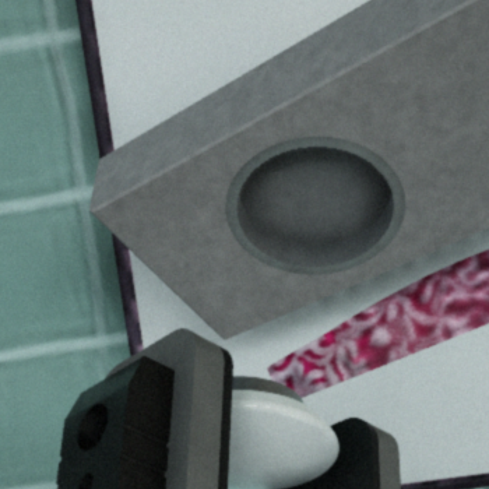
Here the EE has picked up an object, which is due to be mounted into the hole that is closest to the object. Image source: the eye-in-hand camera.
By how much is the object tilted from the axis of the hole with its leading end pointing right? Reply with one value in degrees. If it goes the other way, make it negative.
-1
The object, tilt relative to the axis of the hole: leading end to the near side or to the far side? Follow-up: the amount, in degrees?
Near side, 8 deg
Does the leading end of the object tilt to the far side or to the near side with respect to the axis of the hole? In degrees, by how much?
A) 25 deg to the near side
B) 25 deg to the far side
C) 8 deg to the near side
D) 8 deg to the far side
C
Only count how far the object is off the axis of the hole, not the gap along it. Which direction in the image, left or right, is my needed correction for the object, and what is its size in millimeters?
Right, 11 mm
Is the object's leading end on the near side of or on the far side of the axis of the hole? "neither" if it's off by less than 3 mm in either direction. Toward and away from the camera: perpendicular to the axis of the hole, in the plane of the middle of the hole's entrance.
Near side
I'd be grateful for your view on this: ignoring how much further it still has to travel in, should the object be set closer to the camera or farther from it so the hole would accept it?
farther
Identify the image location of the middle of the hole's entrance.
(314, 210)
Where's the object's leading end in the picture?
(241, 408)
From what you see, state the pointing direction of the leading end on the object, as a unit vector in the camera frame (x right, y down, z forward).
[0.02, -0.90, 0.43]
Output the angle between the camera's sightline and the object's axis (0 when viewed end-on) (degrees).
61 deg
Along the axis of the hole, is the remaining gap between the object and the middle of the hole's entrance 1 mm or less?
No
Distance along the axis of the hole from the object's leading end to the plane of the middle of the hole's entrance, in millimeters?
56 mm
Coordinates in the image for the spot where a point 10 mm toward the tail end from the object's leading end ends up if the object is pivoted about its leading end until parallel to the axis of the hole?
(238, 462)
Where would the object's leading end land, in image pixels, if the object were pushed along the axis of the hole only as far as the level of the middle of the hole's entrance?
(255, 164)
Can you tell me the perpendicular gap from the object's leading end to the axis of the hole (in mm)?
16 mm
